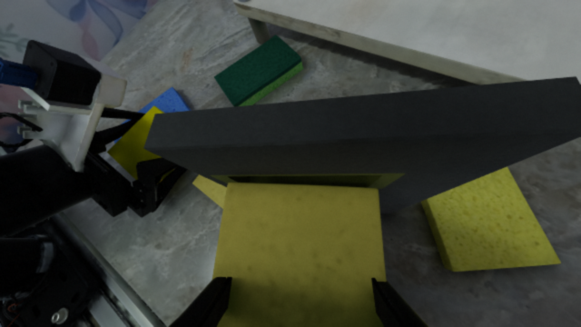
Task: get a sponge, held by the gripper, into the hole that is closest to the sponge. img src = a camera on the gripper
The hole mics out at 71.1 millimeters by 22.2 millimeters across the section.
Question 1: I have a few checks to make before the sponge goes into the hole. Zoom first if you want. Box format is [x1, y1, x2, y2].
[140, 67, 400, 327]
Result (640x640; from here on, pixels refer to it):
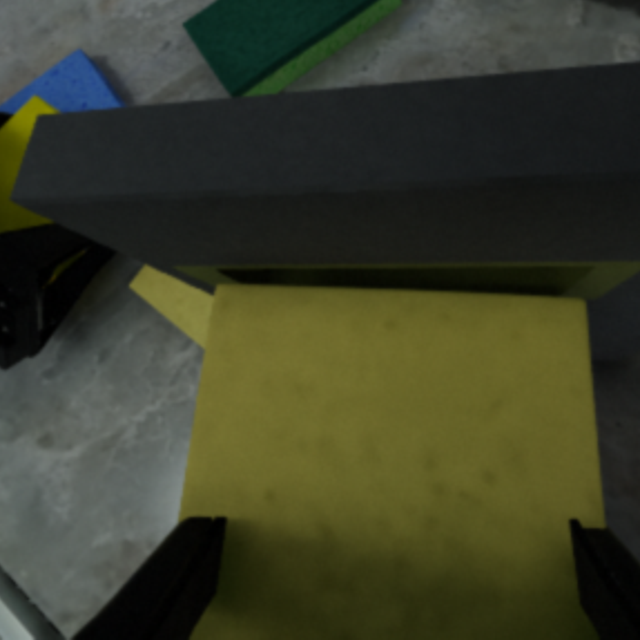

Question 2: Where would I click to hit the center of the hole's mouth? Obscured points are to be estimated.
(397, 283)

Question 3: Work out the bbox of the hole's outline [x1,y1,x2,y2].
[224, 266, 595, 296]

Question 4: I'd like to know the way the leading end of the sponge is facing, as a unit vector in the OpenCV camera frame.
[0.05, -0.92, 0.38]

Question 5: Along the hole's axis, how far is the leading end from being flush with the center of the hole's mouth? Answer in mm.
3.3 mm

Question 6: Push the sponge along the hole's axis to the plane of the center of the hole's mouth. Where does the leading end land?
(396, 286)

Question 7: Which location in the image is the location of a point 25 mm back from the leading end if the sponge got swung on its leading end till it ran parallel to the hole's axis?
(392, 431)

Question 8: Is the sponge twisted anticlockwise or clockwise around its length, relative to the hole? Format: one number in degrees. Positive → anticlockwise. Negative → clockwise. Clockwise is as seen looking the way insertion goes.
-10

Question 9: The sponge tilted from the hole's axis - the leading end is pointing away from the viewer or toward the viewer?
Away

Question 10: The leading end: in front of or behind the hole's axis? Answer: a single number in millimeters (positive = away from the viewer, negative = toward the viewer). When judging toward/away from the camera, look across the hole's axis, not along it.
2.7

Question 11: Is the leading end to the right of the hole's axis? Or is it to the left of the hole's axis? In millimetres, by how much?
0.1 mm left
